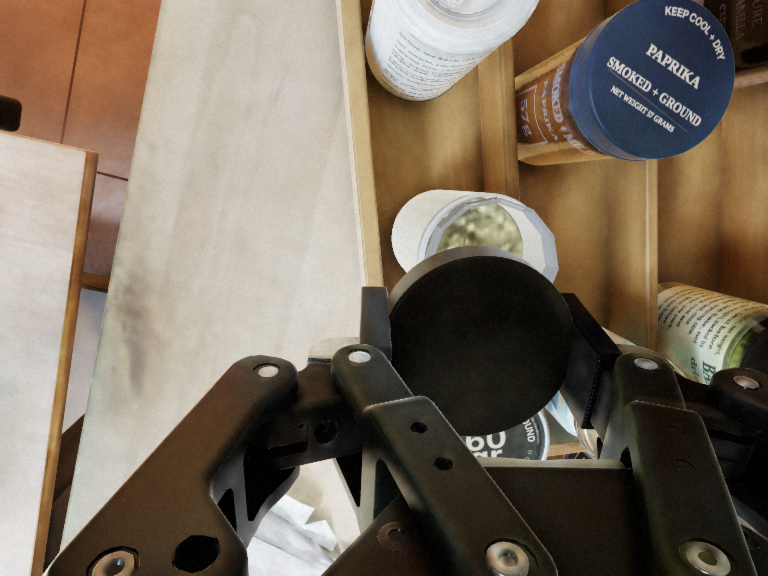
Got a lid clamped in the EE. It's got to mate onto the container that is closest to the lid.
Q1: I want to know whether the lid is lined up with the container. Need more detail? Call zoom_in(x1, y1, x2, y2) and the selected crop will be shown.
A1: zoom_in(180, 136, 620, 576)
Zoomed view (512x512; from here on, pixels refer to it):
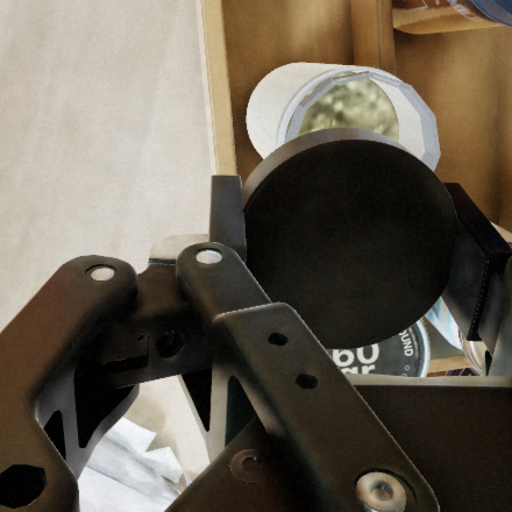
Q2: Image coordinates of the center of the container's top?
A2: (365, 150)
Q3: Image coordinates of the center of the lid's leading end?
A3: (336, 230)
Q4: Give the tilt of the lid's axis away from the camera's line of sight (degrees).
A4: 24.3
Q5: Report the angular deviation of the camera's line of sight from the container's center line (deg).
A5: 17.9
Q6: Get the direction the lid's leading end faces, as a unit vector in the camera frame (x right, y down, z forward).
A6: [-0.05, -0.29, 0.96]
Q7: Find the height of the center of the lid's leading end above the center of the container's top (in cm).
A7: 3.38
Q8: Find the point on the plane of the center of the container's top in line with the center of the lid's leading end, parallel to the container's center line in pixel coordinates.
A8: (309, 200)
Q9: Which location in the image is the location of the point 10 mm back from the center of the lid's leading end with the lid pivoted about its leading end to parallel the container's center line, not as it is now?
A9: (346, 241)
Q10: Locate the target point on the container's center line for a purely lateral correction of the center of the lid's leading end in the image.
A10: (404, 170)
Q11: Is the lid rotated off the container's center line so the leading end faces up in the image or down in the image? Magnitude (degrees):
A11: 6.4 deg up
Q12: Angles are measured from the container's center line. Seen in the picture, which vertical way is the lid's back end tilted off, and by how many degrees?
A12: Down, 6.4°
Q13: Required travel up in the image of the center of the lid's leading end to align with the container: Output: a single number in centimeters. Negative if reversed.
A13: 1.43
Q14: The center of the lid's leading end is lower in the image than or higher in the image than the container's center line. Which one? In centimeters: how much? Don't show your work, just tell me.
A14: 1.43 cm lower
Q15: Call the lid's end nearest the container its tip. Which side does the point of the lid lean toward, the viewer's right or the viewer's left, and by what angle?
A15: The viewer's right, 1.9°
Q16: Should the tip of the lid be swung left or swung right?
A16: It should be swung left.
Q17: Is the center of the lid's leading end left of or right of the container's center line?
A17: left
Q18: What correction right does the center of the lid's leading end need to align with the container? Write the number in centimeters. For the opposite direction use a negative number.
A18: 1.61
